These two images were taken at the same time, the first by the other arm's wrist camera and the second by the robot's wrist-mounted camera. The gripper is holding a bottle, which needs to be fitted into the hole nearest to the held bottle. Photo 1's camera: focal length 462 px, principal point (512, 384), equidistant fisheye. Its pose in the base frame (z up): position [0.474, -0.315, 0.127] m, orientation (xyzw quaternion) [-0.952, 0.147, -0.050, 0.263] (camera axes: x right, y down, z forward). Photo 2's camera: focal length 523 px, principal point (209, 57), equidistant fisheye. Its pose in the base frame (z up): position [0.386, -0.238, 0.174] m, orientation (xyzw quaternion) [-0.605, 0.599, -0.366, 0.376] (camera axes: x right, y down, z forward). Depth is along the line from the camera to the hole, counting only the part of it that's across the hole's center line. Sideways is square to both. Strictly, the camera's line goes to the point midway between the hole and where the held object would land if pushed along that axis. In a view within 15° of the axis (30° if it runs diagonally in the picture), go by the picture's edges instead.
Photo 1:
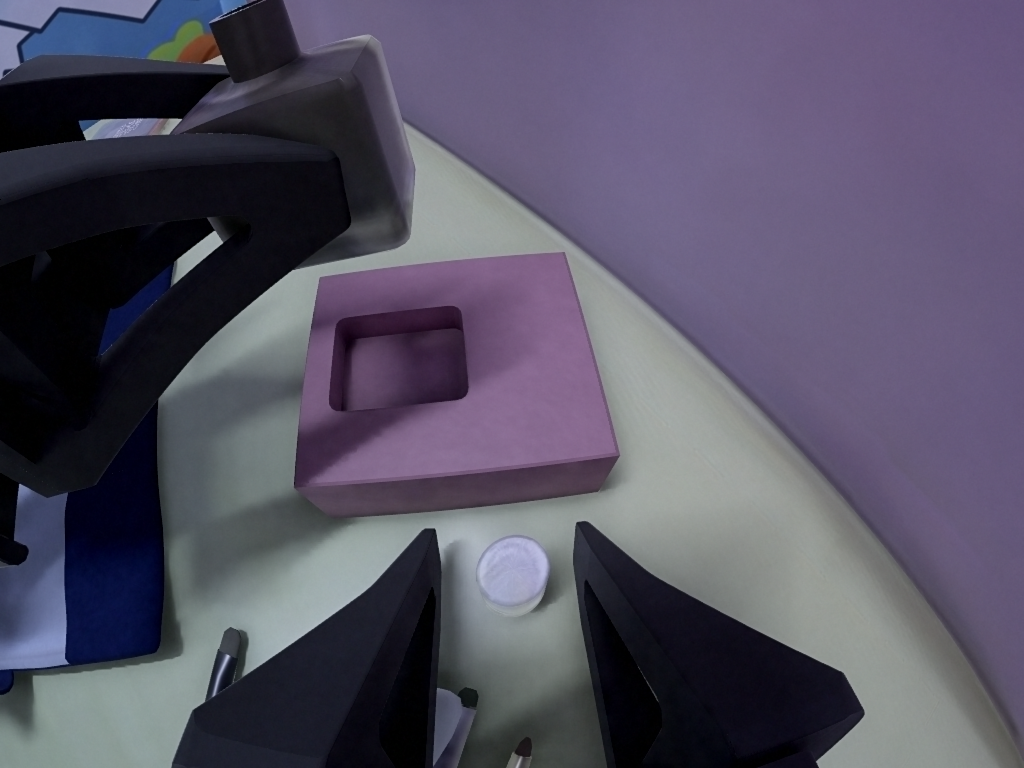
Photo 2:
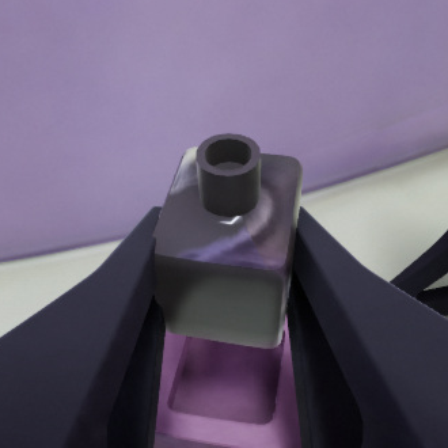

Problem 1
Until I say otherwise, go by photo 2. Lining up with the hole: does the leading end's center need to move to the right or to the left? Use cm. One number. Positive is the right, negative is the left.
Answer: 0.01

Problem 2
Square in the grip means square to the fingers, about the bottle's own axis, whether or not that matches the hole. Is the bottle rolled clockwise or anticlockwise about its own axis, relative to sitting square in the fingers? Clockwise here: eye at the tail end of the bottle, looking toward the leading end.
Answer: Clockwise

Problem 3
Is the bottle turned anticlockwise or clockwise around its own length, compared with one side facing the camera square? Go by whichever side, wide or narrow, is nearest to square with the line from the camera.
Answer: Clockwise

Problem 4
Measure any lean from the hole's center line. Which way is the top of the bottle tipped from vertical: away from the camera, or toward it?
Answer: toward

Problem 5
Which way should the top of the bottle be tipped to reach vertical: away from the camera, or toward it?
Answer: away

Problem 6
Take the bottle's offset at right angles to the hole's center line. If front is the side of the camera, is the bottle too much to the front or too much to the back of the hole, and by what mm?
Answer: Too much to the front, 4.1 mm.
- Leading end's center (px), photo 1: (333, 220)
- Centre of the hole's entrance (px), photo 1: (396, 355)
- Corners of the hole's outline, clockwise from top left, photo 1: (336, 318), (461, 304), (469, 399), (327, 413)
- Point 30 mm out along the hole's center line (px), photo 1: (371, 275)
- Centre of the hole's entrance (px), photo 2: (229, 367)
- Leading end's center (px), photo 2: (232, 286)
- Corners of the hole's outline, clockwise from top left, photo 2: (192, 313), (286, 326), (272, 426), (164, 409)
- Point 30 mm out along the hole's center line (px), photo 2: (232, 312)
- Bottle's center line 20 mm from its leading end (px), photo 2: (234, 233)
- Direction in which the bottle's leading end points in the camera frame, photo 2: [0.01, 0.86, 0.52]
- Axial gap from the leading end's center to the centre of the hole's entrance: 4.65 cm
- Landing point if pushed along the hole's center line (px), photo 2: (228, 378)
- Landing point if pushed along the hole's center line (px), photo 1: (381, 358)
